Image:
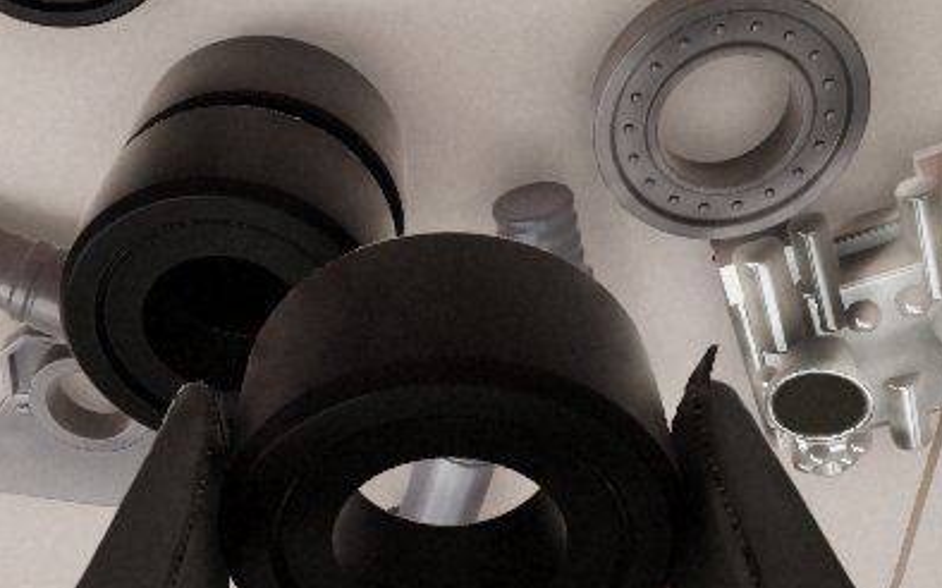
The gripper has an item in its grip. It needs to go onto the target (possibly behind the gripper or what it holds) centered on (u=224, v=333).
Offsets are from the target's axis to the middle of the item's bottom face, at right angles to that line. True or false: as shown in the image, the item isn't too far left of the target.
True
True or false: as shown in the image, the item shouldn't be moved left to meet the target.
False
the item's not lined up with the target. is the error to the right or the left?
to the right
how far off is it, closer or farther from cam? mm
closer, 11.4 mm
